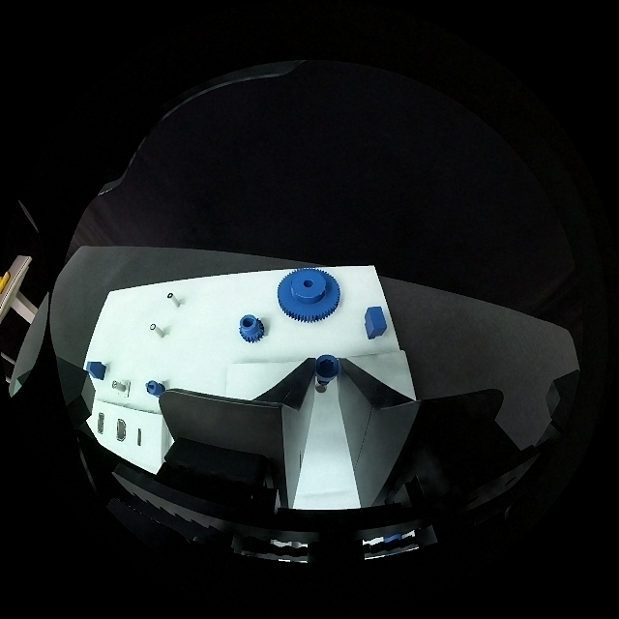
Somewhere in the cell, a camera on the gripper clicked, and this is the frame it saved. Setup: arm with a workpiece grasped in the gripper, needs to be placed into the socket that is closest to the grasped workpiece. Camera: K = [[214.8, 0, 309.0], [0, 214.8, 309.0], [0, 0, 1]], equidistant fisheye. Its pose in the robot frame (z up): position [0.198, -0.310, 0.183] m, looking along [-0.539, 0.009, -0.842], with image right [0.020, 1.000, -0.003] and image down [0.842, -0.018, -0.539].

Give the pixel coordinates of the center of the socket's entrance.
[321, 387]
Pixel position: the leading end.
[323, 379]
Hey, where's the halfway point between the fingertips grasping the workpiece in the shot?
[323, 367]
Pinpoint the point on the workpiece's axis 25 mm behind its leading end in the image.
[326, 367]
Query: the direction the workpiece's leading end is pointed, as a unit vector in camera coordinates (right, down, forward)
[-0.01, 0.54, 0.84]
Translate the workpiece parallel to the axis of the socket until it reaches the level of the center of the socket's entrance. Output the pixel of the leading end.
[321, 389]
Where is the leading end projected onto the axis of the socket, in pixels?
[323, 376]
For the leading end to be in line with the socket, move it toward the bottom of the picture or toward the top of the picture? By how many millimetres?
up, 1.7 mm
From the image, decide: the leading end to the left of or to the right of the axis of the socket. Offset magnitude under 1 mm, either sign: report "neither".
neither
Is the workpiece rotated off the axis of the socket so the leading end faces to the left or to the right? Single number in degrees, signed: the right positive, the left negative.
-0.5
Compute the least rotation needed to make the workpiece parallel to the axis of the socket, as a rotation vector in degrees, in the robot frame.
[1, 0, 0]
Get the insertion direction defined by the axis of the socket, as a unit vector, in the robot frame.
[0.00, 0.00, -1.00]
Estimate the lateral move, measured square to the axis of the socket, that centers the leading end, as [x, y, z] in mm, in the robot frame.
[-1.7, 0.3, 0.0]
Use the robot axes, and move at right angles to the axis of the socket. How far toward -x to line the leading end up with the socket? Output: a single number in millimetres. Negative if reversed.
1.7
